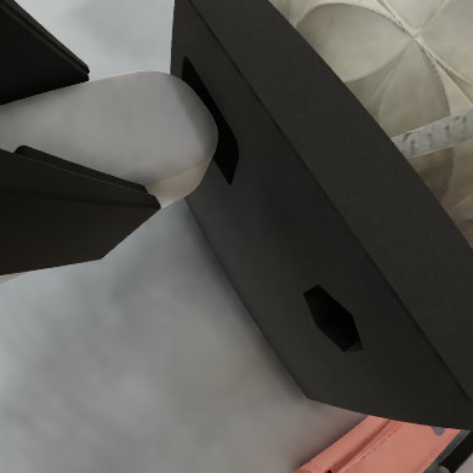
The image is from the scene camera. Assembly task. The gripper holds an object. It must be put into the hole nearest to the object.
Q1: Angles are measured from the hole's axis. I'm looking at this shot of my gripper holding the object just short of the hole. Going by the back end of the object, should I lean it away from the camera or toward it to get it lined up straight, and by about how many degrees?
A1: Away from the camera, 15°

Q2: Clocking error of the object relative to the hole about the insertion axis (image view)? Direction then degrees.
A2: CW 2 deg

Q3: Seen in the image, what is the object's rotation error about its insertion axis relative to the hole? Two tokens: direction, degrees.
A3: clockwise 2
